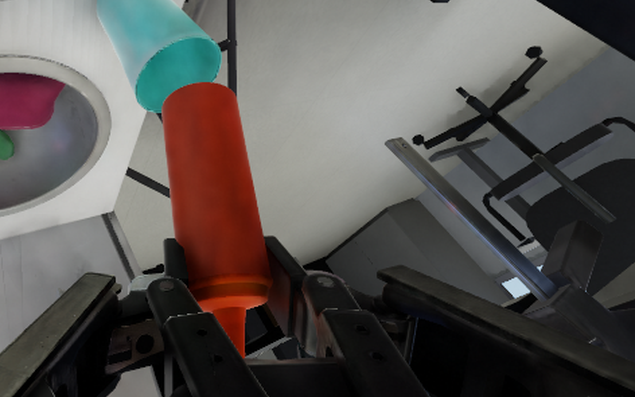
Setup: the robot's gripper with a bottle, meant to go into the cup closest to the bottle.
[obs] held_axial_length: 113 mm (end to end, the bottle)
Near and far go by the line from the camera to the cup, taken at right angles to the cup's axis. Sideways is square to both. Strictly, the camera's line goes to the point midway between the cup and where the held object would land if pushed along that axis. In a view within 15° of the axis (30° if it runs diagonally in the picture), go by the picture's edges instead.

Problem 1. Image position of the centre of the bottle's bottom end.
(198, 105)
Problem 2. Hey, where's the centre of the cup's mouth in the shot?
(179, 77)
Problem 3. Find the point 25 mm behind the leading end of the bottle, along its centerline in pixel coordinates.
(205, 150)
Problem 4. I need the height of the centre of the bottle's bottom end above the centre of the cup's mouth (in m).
0.0211
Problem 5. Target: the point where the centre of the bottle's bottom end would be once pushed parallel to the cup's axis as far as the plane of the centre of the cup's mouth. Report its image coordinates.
(178, 76)
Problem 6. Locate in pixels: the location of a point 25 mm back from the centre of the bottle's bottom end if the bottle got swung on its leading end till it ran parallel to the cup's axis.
(225, 144)
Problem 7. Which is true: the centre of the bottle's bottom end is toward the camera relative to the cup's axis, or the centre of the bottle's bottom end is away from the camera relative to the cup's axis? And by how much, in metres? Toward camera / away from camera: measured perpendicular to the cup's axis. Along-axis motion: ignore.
0.0008 m toward
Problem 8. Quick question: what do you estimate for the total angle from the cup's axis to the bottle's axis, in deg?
22
